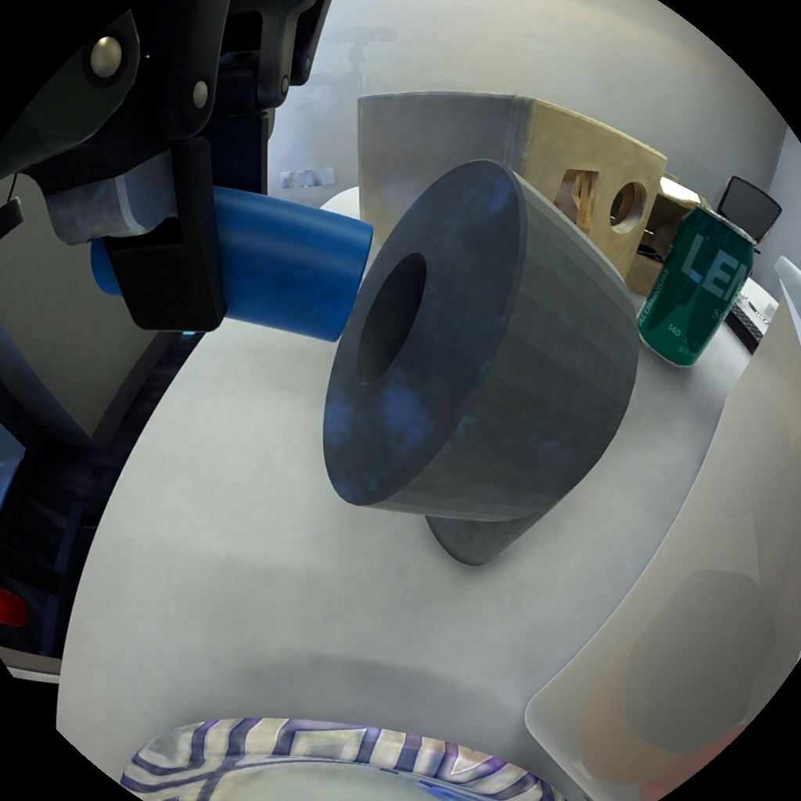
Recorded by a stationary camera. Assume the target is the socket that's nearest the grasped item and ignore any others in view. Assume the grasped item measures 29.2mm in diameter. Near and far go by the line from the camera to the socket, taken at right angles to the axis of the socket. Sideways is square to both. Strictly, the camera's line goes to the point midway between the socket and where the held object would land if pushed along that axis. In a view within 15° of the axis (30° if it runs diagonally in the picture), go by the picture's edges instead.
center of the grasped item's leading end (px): (351, 283)
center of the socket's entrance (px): (386, 316)
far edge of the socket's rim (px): (370, 308)
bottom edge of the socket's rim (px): (359, 380)
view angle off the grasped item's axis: 83°
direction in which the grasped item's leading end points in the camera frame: [0.92, 0.20, 0.34]
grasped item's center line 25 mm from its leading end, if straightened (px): (251, 245)
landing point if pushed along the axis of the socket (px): (394, 301)
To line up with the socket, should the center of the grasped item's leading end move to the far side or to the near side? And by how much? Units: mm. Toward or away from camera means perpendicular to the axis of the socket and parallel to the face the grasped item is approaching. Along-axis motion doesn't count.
far side, 1 mm
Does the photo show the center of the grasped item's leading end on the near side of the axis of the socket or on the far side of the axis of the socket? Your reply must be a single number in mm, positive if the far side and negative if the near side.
-1
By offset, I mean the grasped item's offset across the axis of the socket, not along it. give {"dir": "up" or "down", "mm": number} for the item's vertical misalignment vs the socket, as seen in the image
{"dir": "up", "mm": 4}
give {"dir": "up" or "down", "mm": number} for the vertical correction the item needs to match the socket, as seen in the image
{"dir": "down", "mm": 4}
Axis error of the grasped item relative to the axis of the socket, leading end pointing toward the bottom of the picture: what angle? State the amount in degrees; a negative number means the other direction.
-6
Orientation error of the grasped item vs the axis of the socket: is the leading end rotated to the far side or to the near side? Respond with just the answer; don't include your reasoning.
near side
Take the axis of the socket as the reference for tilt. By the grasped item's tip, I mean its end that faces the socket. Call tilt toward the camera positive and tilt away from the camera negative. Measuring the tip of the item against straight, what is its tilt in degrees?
+3°
